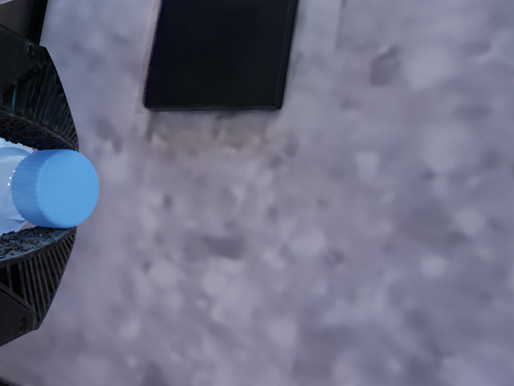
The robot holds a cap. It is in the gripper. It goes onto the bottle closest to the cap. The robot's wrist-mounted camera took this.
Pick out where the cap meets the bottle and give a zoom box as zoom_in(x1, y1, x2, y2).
zoom_in(0, 120, 110, 230)
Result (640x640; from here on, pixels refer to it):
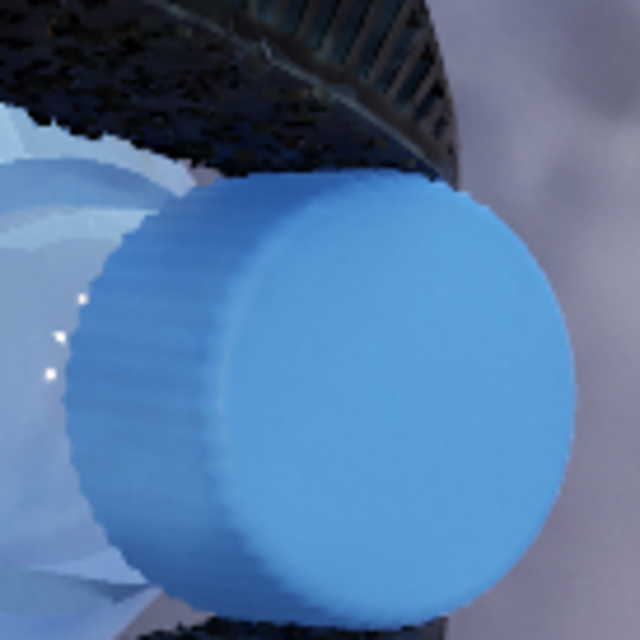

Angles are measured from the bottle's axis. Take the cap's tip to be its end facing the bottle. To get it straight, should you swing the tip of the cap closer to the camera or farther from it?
farther

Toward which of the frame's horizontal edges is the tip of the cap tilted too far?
Toward the bottom edge

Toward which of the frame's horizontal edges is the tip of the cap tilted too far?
Toward the bottom edge

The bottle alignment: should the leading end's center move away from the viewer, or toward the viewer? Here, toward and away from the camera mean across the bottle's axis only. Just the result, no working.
Toward
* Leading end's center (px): (267, 398)
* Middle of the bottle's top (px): (153, 397)
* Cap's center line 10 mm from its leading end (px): (370, 399)
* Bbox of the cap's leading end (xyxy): [62, 174, 446, 620]
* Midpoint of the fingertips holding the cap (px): (370, 400)
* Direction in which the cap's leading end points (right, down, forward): [-0.88, -0.02, 0.47]
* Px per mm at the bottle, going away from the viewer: 13.8
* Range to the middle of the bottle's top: 20.8 cm
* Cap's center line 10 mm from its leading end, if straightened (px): (361, 408)
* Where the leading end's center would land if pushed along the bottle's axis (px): (223, 393)
